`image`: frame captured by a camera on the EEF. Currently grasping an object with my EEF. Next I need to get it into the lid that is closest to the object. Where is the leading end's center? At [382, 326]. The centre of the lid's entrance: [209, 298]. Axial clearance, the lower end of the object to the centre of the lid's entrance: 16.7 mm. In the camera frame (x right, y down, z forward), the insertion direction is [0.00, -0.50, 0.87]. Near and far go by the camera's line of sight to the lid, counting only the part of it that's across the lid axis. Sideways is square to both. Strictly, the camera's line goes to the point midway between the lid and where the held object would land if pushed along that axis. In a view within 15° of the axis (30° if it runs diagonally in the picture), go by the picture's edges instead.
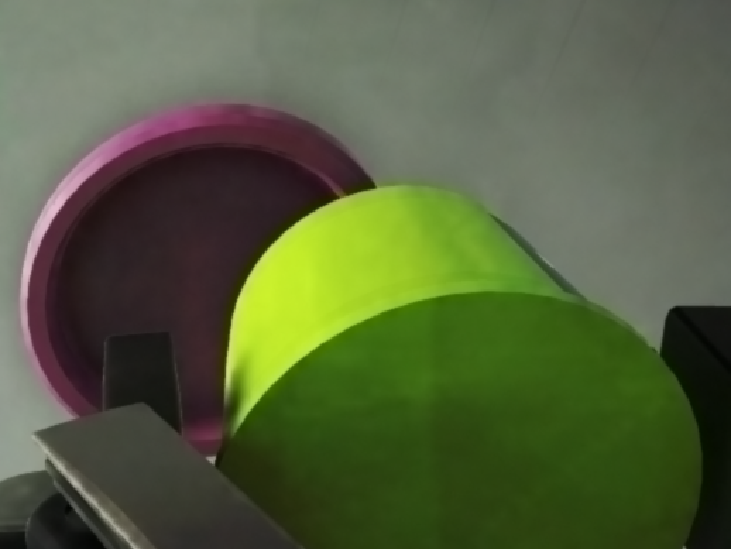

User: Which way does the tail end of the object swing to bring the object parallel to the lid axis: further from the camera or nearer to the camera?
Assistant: further

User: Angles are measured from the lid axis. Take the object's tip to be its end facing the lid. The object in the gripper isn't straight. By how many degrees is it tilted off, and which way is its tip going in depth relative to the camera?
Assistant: 2°, tip away from the camera

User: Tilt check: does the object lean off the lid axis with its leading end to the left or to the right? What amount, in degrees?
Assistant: 1° left
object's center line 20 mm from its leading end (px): [413, 393]
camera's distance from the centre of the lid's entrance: 20.8 cm
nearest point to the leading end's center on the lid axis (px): [220, 350]
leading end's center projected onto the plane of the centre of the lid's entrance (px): [359, 276]
